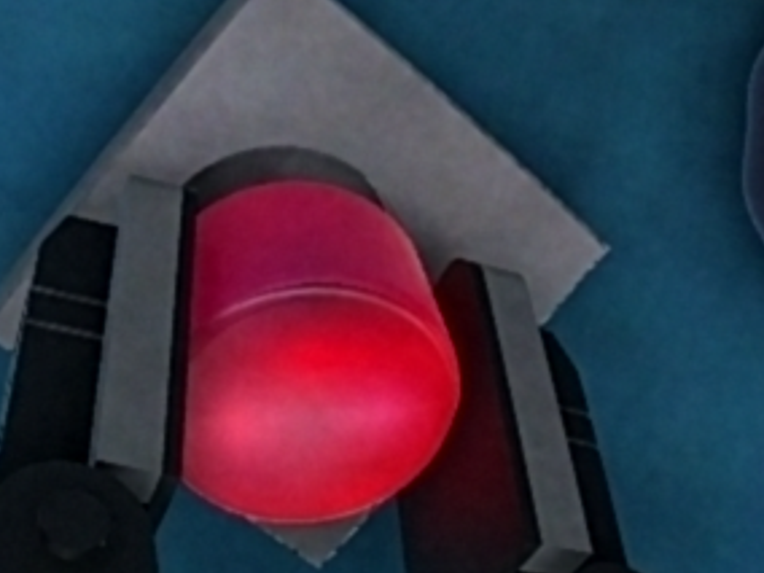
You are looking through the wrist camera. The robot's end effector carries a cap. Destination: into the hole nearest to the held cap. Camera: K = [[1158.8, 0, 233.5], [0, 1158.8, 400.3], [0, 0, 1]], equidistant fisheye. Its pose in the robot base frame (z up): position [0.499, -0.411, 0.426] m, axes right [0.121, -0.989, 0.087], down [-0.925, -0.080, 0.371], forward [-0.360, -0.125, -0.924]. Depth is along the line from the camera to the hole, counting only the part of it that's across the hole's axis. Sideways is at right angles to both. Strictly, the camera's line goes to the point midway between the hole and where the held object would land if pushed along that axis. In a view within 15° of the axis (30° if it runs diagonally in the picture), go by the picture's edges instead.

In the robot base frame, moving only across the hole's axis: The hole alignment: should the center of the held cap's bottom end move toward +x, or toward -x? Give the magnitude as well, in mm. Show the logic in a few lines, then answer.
Move to the right ≈ 0.1 mm, along [0.51, -0.86, 0.00]
Move away from the viewer ≈ 0.1 mm, along [-0.86, -0.51, 0.00]
x: 0.1 × 0.51 + 0.1 × -0.86 = 0.0 mm
Answer: 0.0 mm

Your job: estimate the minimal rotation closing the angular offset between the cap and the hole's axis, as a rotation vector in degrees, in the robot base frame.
[-1, 15, 0]

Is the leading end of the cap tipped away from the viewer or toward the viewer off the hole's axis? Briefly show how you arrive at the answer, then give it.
If it were straight, the cap would be seen about 19° from end-on
It's seen about 33° from end-on
Its tail end leans 33 - 19 = 14° away from the viewer, so its leading end points toward the viewer
Answer: toward

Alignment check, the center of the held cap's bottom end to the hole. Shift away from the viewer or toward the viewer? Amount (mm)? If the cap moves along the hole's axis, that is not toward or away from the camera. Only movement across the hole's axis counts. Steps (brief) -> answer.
Leading end at (287, 306), hole at (277, 282)
Gap along the axis ≈ 9.6 mm
Pushed straight in, it lands at (276, 281)
Its miss has a component of 0.8 px toward the viewer
Scale that way ≈ 8.25 px/mm
Offset = 0.8 / 8.25 = 0.1 mm
Answer: away, 0.1 mm

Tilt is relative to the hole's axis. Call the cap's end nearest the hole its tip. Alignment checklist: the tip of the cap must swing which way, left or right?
left

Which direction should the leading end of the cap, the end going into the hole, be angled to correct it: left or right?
left

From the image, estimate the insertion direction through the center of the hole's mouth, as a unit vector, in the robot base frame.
[0.00, 0.00, -1.00]
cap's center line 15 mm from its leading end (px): (304, 389)
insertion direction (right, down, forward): [-0.09, -0.37, 0.92]
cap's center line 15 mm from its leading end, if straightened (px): (308, 352)
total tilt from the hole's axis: 16 degrees
